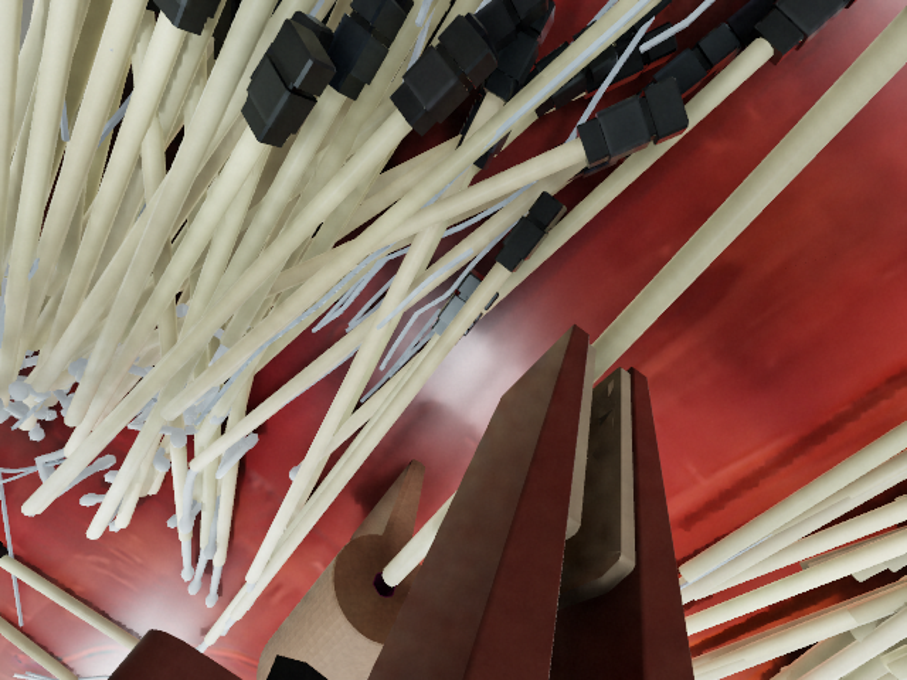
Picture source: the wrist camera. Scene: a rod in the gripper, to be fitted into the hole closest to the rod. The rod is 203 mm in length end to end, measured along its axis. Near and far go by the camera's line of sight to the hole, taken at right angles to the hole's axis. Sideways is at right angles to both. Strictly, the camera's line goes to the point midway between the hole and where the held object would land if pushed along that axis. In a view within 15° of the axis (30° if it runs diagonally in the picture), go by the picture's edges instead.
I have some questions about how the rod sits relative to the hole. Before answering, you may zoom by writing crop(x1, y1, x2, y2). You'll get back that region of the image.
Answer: crop(320, 510, 470, 660)
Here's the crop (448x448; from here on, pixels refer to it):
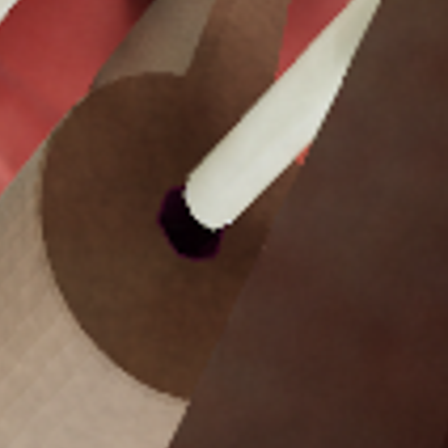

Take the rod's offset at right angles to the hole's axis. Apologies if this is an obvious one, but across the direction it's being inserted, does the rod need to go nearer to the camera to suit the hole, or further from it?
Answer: further

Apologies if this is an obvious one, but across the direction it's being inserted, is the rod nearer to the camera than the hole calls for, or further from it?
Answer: nearer

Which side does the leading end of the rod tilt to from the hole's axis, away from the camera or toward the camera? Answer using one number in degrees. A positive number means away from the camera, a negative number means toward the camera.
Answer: 0

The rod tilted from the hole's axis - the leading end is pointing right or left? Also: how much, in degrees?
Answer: left, 1°

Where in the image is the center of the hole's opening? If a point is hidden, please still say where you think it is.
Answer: (191,222)

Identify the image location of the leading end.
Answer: (210,198)

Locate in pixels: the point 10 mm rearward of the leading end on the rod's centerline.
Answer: (272,133)

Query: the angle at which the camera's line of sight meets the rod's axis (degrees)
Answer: 42°

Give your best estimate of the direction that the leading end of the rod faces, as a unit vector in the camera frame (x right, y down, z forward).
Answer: [-0.56, 0.74, 0.38]

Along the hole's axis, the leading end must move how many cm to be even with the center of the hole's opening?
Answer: 0.68 cm

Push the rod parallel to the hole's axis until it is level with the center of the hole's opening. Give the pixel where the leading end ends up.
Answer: (172,241)

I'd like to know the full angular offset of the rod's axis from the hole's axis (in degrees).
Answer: 1°
